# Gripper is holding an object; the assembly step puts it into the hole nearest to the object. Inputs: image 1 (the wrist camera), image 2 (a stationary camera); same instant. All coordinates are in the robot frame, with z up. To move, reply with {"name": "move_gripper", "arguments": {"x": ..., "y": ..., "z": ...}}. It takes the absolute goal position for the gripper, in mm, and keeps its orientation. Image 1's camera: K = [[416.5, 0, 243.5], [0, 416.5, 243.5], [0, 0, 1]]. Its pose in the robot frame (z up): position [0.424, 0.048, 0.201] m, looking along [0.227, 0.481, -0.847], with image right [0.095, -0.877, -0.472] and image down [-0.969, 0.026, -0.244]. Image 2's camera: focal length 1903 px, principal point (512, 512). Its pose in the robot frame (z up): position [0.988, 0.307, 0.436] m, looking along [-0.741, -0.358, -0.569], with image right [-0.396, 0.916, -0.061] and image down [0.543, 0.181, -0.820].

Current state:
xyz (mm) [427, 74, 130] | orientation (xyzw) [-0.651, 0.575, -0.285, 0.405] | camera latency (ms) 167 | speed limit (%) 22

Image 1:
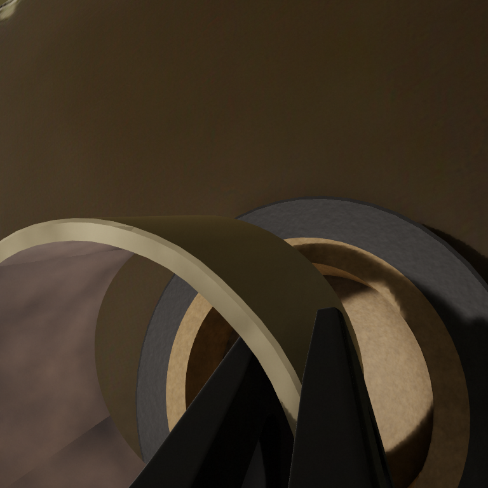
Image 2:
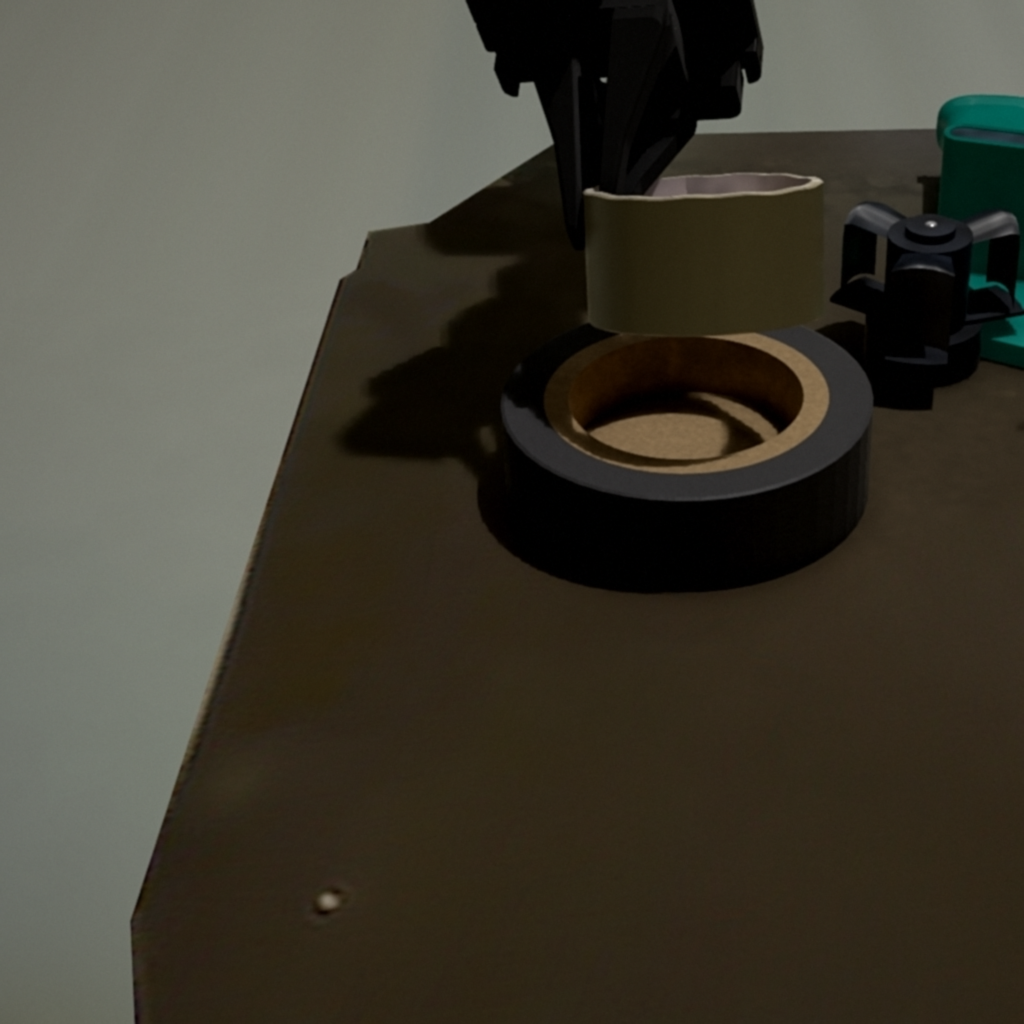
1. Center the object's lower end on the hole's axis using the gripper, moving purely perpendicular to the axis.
{"name": "move_gripper", "arguments": {"x": 421, "y": 64, "z": 130}}
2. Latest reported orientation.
[-0.651, 0.575, -0.285, 0.405]
